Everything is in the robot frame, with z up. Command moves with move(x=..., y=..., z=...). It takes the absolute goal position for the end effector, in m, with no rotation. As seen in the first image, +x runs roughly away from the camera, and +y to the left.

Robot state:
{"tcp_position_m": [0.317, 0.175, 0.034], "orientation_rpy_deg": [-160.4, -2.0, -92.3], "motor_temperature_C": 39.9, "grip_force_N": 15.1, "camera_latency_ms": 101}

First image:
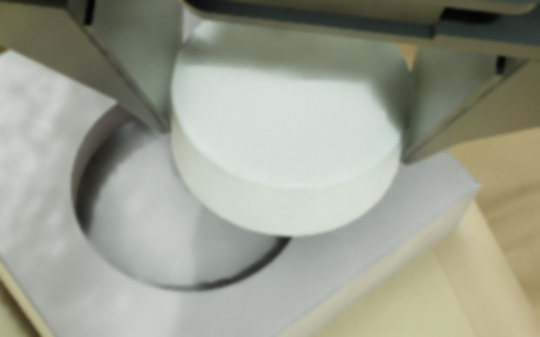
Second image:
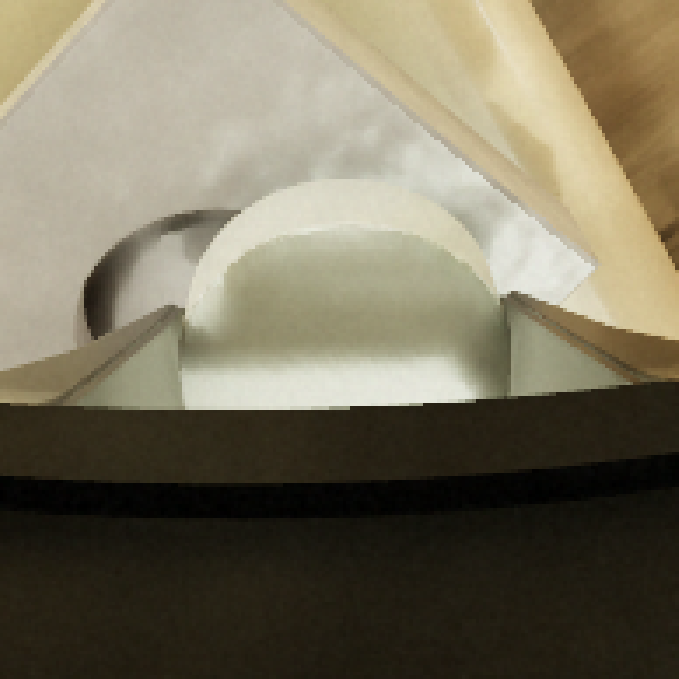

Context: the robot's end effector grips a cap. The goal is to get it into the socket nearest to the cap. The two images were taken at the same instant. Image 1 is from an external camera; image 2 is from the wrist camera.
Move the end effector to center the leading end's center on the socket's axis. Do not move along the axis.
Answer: move(x=0.309, y=0.193, z=0.034)
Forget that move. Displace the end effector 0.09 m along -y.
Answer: move(x=0.317, y=0.085, z=0.034)
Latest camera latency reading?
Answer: 101 ms
